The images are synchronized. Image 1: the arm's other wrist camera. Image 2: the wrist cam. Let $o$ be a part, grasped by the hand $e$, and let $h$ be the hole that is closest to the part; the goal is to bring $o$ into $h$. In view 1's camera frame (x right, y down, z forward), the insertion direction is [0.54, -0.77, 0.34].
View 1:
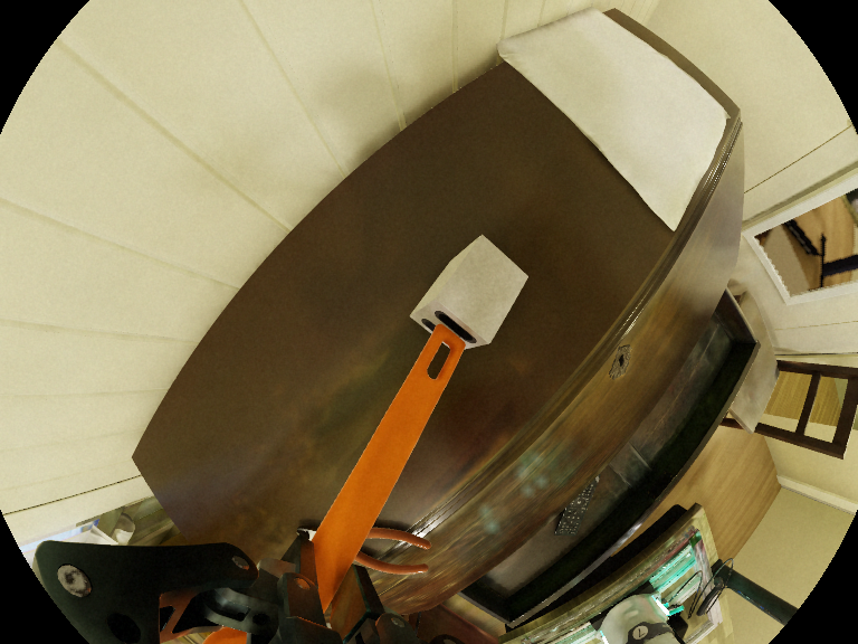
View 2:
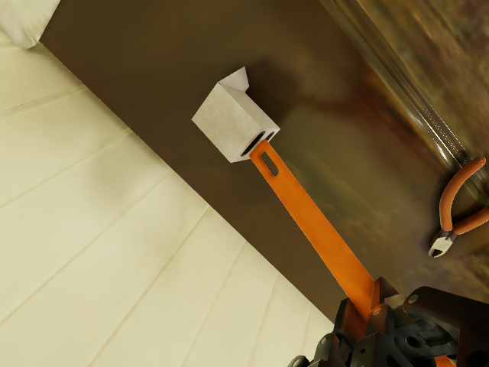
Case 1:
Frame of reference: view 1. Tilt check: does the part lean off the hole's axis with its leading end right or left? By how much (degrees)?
5° left
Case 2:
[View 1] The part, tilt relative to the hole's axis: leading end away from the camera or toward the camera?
Away
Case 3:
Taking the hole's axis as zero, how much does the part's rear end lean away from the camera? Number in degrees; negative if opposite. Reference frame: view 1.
-19
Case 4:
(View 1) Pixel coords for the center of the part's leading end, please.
(452, 333)
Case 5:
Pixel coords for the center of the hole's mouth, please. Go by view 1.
(455, 327)
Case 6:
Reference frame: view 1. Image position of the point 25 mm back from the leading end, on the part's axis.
(435, 366)
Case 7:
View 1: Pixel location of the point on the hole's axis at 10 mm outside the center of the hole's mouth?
(446, 341)
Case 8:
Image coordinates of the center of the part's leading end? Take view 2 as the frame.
(256, 147)
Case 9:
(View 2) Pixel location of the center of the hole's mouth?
(253, 144)
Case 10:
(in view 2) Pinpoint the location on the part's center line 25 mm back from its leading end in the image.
(272, 168)
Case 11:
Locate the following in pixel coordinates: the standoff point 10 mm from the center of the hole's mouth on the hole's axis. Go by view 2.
(260, 152)
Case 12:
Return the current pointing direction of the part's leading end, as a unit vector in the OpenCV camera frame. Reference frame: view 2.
[-0.48, -0.74, 0.47]
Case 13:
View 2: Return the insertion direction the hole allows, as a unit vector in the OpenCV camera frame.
[-0.66, -0.73, 0.18]
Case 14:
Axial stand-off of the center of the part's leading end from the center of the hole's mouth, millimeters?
4.3 mm
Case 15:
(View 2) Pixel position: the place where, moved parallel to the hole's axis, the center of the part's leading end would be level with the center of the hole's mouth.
(253, 143)
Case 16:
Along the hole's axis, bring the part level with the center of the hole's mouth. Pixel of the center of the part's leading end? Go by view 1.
(456, 328)
